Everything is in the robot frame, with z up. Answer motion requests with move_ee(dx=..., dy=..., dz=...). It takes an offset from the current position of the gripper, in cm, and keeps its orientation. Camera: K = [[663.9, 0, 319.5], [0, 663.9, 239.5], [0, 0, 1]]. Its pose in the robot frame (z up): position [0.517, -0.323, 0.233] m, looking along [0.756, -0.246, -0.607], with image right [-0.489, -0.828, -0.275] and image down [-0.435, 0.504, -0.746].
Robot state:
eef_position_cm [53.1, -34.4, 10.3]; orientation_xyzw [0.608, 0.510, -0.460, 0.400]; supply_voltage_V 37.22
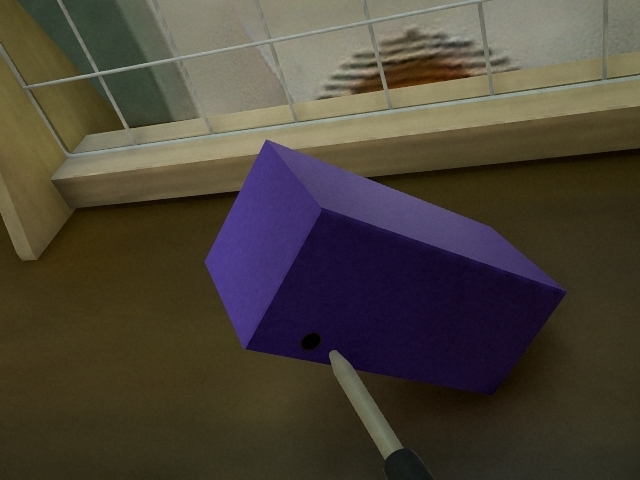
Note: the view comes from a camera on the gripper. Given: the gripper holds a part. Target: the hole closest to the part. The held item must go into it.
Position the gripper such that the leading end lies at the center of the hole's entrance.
move_ee(dx=1.0, dy=0.2, dz=-0.2)
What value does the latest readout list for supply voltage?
37.22 V
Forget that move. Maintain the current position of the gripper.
move_ee(dx=0.0, dy=0.0, dz=0.0)
